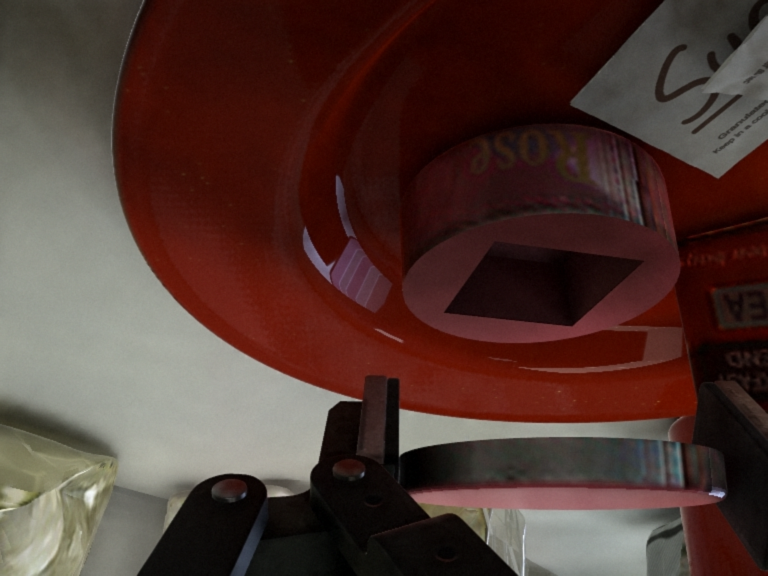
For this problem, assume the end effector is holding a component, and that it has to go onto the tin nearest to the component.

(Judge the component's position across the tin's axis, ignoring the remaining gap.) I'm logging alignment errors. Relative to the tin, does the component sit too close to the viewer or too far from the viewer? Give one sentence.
It sits too close to the viewer.
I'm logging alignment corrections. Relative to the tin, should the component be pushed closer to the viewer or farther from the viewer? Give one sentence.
It should be pushed farther from the viewer.
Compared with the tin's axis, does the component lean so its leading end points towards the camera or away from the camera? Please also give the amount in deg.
towards, 8 degrees
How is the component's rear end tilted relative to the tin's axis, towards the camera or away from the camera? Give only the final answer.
away
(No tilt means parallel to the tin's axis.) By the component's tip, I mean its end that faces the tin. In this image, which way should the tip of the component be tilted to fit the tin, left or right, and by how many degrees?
Left, 3 degrees
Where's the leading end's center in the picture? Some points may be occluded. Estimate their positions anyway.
(554, 460)
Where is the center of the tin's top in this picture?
(537, 288)
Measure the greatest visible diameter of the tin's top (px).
280 px
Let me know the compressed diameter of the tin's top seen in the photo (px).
127 px
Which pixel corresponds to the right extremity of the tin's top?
(680, 273)
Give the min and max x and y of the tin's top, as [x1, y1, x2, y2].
[401, 212, 680, 343]
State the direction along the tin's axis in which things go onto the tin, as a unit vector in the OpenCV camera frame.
[0.00, -0.88, 0.47]
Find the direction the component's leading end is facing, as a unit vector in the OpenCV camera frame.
[0.02, -0.94, 0.34]
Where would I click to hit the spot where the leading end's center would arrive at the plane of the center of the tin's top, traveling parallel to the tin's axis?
(534, 281)
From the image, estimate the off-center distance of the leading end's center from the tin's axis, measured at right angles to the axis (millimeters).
4 mm
